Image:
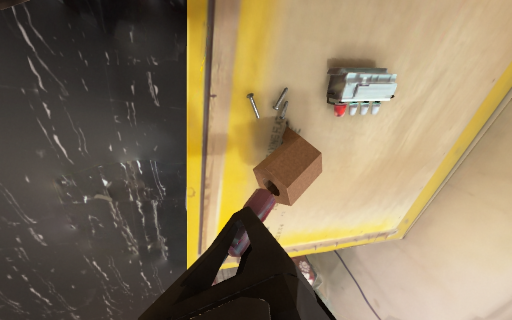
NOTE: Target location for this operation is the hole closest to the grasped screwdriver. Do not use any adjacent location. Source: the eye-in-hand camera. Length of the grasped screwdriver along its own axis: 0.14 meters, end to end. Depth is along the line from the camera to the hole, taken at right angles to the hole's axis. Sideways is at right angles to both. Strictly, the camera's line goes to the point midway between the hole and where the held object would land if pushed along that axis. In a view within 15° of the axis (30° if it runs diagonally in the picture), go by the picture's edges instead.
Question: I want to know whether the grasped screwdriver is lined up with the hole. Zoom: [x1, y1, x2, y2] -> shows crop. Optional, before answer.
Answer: [200, 160, 310, 270]
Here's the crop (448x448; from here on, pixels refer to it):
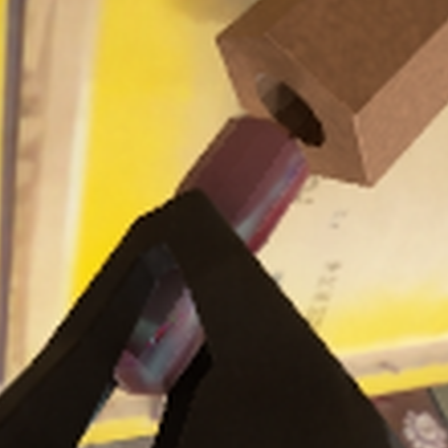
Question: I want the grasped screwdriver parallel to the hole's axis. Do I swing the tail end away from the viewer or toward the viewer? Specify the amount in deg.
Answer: away, 10°
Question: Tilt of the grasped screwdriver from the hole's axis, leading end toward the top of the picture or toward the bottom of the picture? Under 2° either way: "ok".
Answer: up
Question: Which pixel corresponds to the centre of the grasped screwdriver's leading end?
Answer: (276, 137)
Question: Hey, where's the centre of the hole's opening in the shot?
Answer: (289, 110)
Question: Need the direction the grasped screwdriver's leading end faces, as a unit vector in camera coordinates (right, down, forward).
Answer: [0.54, -0.61, 0.57]
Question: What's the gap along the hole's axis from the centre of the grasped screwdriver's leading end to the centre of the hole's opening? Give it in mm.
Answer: 9.4 mm
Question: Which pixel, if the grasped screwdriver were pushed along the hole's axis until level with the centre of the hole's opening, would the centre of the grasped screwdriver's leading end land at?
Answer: (304, 109)
